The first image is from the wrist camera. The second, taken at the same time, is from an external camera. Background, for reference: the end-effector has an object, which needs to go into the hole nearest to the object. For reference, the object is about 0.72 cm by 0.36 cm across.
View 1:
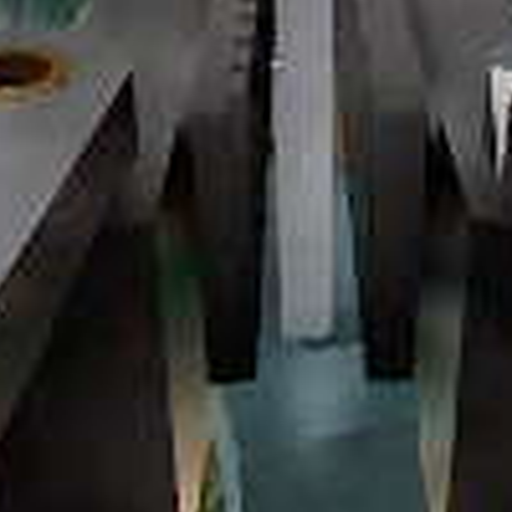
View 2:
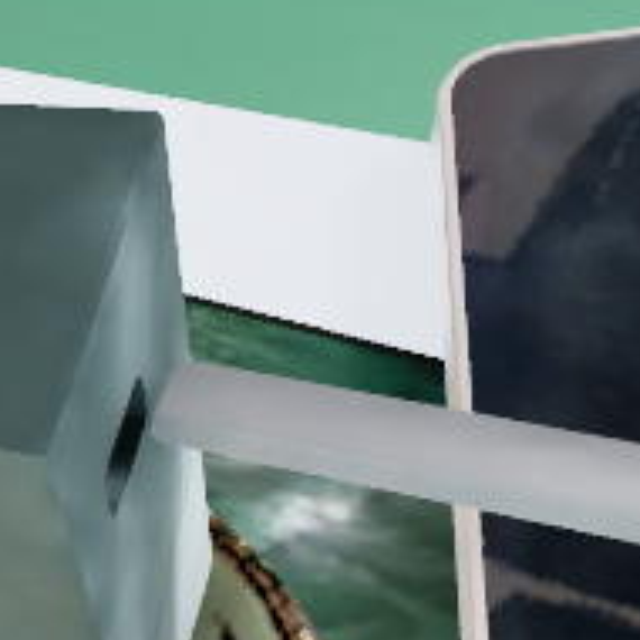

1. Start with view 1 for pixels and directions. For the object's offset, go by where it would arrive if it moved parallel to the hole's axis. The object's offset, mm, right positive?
-4.0 mm

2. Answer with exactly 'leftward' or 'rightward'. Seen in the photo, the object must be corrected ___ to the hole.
rightward

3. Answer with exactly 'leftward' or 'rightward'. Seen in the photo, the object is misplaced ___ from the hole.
leftward

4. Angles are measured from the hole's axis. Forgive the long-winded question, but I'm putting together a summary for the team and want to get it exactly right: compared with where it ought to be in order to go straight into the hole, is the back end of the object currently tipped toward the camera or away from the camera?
Away

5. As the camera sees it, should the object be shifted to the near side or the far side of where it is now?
the far side

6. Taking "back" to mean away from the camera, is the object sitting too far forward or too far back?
too far forward

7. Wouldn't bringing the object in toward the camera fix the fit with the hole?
No

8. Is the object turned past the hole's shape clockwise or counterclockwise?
clockwise
